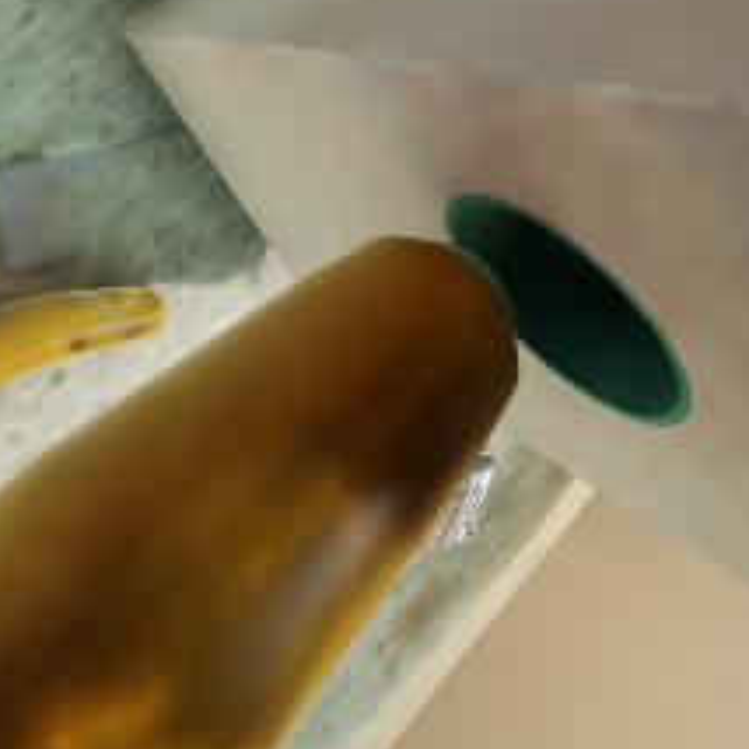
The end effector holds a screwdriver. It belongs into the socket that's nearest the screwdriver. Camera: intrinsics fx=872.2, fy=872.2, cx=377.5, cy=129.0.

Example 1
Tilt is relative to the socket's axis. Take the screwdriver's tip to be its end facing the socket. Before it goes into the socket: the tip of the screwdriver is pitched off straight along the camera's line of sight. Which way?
Away from the lens

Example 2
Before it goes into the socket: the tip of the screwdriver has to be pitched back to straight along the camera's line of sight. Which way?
Toward the lens

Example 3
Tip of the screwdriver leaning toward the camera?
No

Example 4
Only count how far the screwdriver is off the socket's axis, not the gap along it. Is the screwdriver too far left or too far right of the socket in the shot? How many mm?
Left, 7 mm
